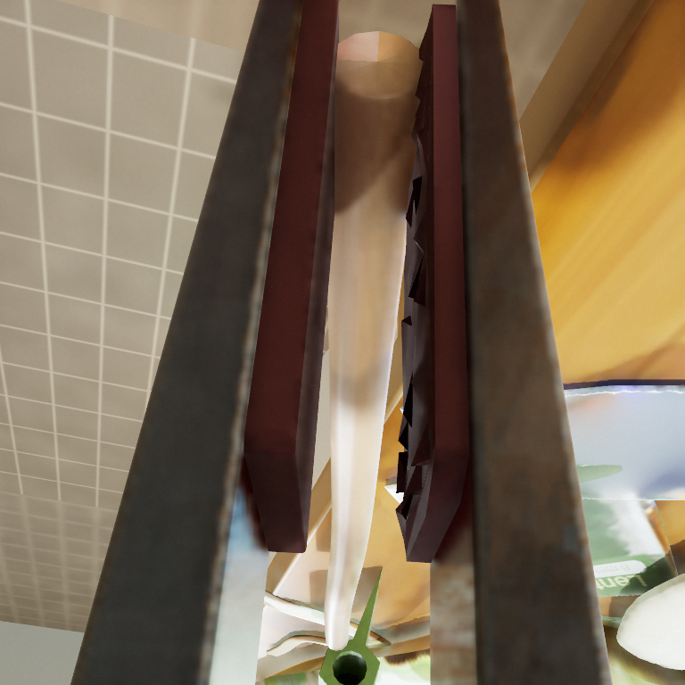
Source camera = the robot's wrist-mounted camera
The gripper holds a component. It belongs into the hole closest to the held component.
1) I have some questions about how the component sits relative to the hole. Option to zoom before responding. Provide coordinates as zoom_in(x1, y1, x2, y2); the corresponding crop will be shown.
zoom_in(280, 585, 380, 685)
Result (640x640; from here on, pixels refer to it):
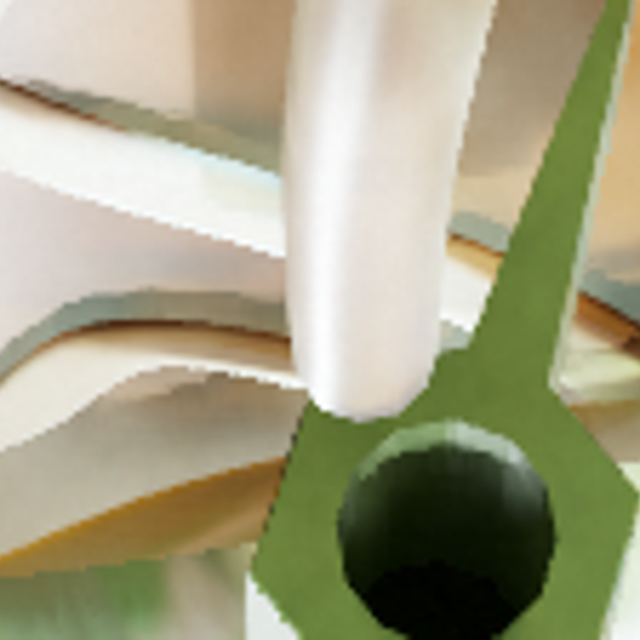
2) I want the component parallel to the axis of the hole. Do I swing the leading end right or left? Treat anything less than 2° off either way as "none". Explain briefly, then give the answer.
Leading end at [364, 343]
50 mm back along its center line: [375, 170]
If it were straight, that would be at [378, 75]
The difference has a component of 2.3 px left
At about 18.85 px/mm, that's 2.3 / 18.85 = 0.1 mm
Its back end leans asin(0.1 / 50) = 0° that way
Answer: none
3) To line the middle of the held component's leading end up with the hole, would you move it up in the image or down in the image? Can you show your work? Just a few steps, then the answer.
Leading end at [364, 343], hole at [446, 532]
Gap along the axis ≈ 23.0 mm
Pushed straight in, it lands at [359, 444]
Its miss has a component of 87.6 px up in the image
Scale that way ≈ 16.18 px/mm
Offset = 87.6 / 16.18 = 5.4 mm
Answer: down
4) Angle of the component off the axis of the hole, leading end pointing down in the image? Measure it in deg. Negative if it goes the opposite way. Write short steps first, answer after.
Leading end at [364, 343]
50 mm back along its center line: [375, 170]
If it were straight, that would be at [378, 75]
The difference has a component of 93.4 px down in the image
At about 18.95 px/mm, that's 93.4 / 18.95 = 4.9 mm
Its back end leans asin(4.9 / 50) = 6° that way, so its leading end points up in the image
Answer: -6
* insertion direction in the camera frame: [-0.02, 0.59, 0.80]
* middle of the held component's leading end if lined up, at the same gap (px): [457, 436]
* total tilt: 6°
